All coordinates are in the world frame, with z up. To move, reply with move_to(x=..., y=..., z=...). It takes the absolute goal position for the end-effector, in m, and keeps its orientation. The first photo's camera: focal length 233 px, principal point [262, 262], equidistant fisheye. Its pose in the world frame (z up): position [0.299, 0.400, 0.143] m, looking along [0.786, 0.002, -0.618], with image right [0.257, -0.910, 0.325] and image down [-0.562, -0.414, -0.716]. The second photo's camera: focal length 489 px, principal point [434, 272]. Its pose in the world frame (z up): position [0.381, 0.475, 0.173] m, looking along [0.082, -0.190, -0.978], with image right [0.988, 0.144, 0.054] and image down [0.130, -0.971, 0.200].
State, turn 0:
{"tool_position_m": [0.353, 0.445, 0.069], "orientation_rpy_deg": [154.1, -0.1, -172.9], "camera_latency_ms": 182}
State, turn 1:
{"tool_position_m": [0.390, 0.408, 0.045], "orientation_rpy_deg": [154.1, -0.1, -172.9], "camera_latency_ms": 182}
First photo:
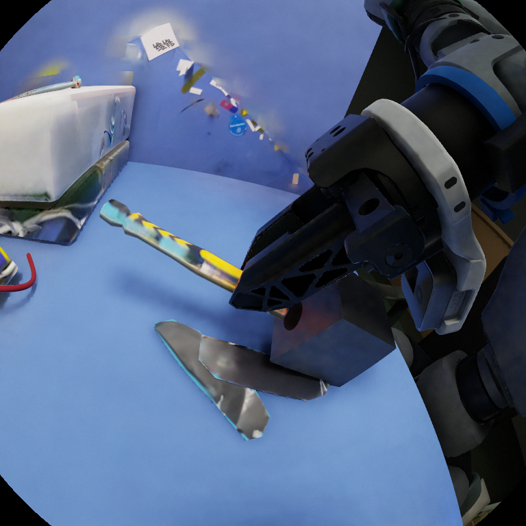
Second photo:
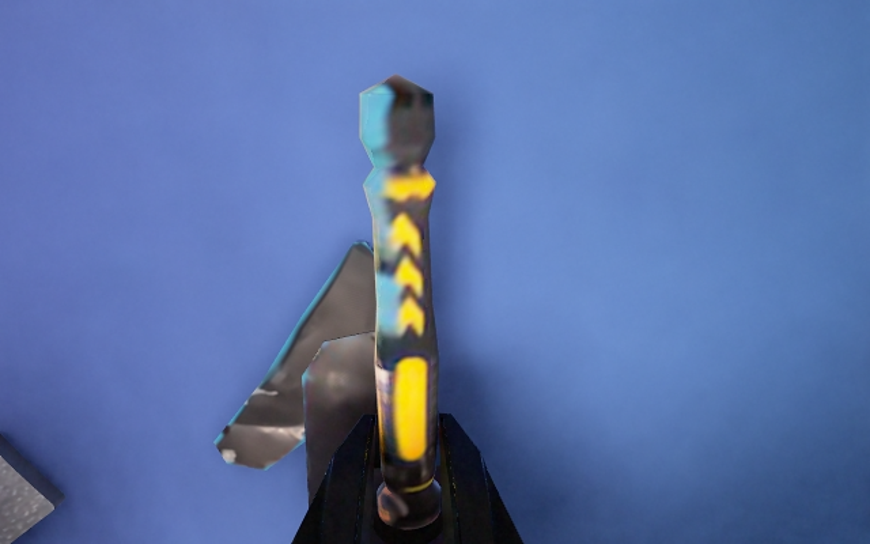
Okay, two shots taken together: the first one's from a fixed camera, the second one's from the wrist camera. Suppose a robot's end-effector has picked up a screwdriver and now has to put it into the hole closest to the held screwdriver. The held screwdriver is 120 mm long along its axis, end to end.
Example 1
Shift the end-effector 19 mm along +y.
move_to(x=0.390, y=0.427, z=0.045)
